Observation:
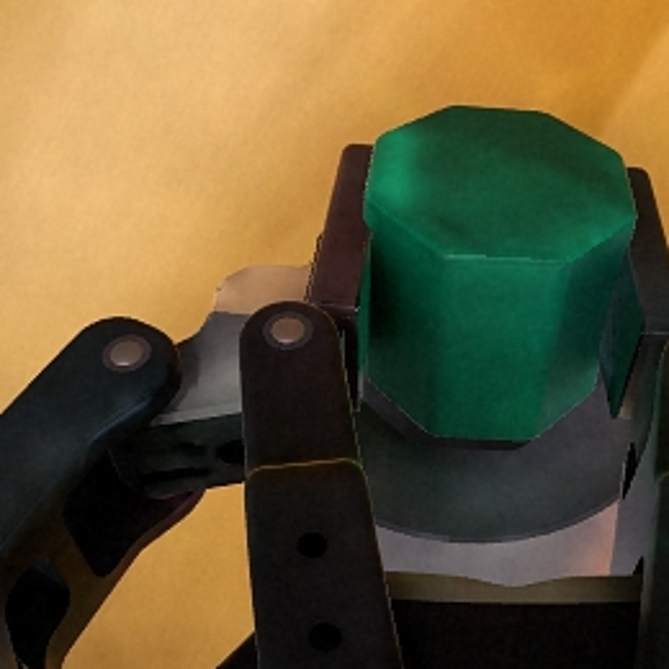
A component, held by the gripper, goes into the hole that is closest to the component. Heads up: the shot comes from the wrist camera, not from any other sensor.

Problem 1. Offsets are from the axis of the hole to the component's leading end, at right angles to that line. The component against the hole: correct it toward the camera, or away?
away
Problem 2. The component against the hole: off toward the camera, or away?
toward the camera
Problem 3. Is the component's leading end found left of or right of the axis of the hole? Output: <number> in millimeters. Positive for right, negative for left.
2.2
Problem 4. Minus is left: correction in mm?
-2.2 mm
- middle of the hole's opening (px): (466, 361)
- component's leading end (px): (480, 353)
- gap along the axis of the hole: 4.1 mm
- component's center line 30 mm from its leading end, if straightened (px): (495, 212)
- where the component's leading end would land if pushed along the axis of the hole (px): (478, 369)
